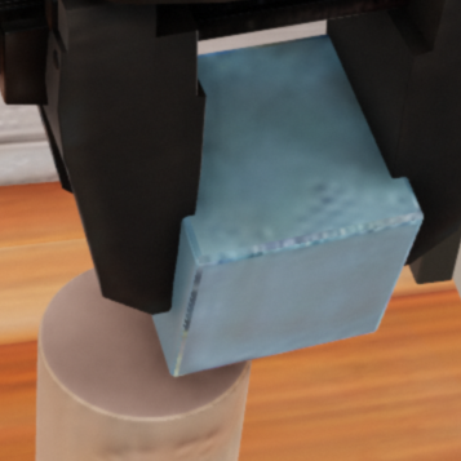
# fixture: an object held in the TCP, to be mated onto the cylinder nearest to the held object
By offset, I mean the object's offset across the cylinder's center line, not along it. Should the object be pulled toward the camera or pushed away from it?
pulled
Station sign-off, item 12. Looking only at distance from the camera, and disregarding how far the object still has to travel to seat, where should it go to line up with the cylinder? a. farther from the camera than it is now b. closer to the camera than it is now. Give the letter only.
b
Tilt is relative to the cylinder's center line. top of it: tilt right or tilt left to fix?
left
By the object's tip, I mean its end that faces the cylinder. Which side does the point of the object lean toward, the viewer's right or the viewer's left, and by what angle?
The viewer's left, 3°
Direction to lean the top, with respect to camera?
Away from the camera.
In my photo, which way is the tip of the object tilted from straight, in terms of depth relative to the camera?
Away from the camera
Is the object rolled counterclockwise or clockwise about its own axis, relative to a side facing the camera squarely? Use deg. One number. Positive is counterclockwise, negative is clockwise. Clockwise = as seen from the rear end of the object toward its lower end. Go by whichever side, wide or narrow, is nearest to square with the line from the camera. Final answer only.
29
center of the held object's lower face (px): (242, 262)
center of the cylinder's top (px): (146, 334)
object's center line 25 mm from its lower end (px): (269, 154)
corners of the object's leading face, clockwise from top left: (110, 190), (307, 155), (379, 335), (170, 380)
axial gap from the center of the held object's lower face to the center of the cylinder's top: 0.8 cm
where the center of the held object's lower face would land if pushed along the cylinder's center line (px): (237, 301)
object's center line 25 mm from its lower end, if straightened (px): (260, 125)
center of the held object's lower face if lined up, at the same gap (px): (149, 294)
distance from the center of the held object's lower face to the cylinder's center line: 1.4 cm
